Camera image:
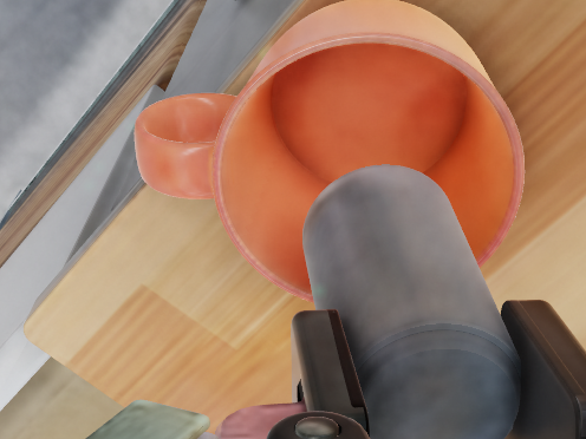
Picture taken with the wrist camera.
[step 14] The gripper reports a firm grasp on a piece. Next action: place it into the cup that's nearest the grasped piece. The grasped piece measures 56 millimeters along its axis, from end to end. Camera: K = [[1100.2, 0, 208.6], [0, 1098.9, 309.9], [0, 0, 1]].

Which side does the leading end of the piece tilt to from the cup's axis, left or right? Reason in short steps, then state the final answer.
Leading end at [377, 232]
50 mm back along its center line: [429, 393]
If it were straight, that would be at [374, 398]
The difference has a component of 54.4 px right
At about 6.89 px/mm, that's 54.4 / 6.89 = 7.9 mm
Its rear end leans asin(7.9 / 50) = 9° that way, so its leading end points left
=> left

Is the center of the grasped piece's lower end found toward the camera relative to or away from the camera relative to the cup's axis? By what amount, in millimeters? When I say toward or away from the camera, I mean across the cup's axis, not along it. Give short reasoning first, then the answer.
Leading end at [377, 232], cup at [364, 183]
Gap along the axis ≈ 7.4 mm
Pushed straight in, it lands at [378, 213]
Its miss has a component of 29.4 px away from the camera
Scale that way ≈ 4.69 px/mm
Offset = 29.4 / 4.69 = 6.3 mm
=> 6.3 mm away

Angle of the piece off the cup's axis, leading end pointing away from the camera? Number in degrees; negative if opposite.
1
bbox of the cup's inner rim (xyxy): [221, 45, 512, 304]
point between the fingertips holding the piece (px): [417, 361]
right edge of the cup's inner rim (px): [514, 185]
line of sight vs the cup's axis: 27°
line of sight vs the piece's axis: 30°
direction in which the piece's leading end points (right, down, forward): [-0.02, -0.53, 0.84]
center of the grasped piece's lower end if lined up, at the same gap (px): [363, 202]
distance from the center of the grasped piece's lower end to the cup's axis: 6.8 mm
